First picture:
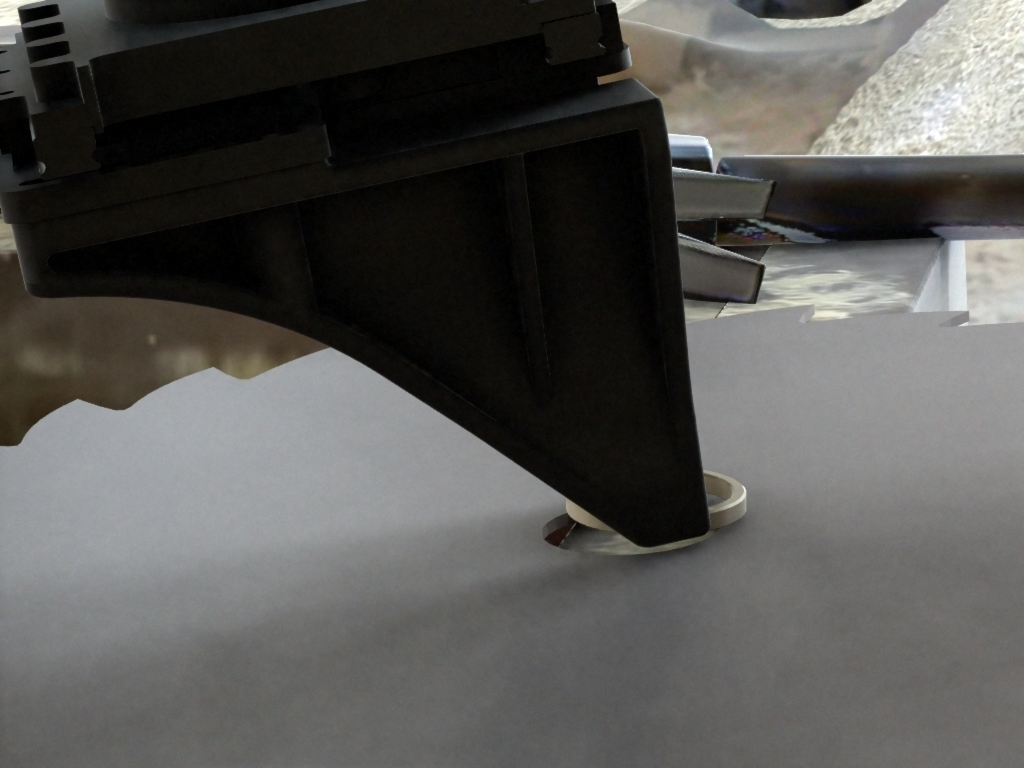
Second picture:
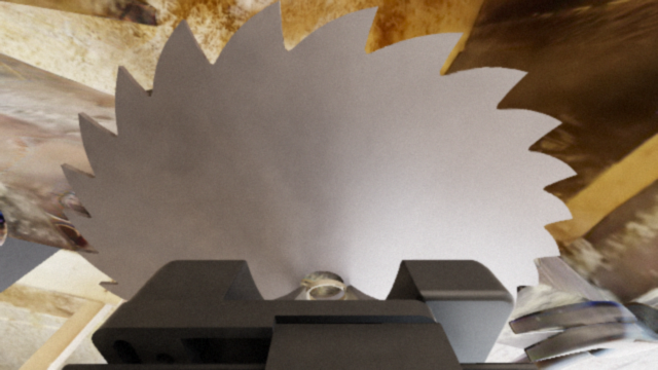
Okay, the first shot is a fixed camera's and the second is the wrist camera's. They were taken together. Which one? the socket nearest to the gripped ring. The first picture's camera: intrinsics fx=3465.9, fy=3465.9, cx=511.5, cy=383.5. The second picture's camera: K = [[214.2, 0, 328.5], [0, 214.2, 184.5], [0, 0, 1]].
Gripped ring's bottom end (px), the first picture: [656, 509]
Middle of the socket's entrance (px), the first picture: [631, 527]
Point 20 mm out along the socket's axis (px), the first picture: [624, 412]
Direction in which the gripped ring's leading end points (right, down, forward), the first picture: [0.01, 0.97, 0.25]
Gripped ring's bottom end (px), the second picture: [327, 291]
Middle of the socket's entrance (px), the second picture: [322, 285]
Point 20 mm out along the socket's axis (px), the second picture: [321, 314]
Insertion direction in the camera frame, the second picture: [-0.01, -0.51, 0.86]
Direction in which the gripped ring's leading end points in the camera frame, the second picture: [0.00, -0.56, 0.83]
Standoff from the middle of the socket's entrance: 1.6 mm
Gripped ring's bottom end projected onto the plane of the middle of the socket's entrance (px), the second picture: [327, 289]
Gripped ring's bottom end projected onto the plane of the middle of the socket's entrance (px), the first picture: [656, 518]
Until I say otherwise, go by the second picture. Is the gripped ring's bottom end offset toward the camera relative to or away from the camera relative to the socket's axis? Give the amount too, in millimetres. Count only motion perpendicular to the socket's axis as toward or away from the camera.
Away, 5.0 mm
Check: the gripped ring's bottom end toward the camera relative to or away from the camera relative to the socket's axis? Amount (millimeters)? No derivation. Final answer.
Away, 5.0 mm
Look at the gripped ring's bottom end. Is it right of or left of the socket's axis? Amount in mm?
Right, 3.3 mm
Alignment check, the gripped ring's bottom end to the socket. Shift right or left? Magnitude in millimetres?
Left, 3.3 mm
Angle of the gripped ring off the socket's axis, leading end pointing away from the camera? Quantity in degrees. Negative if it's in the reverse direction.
-3
